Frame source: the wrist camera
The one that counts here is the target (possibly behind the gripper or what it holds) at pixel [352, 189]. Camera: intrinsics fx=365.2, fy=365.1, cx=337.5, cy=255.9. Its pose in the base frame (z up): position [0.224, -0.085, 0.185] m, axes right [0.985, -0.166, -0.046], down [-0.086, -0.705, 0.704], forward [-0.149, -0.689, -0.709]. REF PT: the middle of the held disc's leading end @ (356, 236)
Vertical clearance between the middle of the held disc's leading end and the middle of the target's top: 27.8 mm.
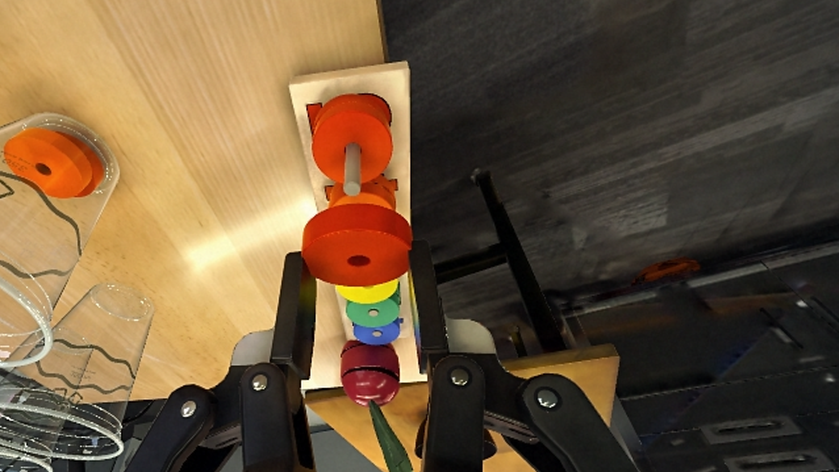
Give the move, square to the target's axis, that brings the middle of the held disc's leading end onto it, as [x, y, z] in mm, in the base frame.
[-2.1, 0.3, 0.0]
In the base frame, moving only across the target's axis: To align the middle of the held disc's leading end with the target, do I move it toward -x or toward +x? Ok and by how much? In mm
-x, 2.1 mm
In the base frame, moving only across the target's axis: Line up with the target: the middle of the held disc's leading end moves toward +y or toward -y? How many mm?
+y, 0.3 mm
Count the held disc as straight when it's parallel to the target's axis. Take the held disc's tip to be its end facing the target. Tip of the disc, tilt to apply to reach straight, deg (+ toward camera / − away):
-15°
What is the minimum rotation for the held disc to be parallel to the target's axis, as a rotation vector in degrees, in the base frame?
[-15, 1, 0]
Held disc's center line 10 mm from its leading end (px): (357, 262)
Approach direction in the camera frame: [0.05, -0.70, 0.71]
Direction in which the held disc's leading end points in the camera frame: [0.02, -0.86, 0.51]
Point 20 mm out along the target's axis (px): (351, 222)
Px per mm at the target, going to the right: 2.5
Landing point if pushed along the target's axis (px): (357, 189)
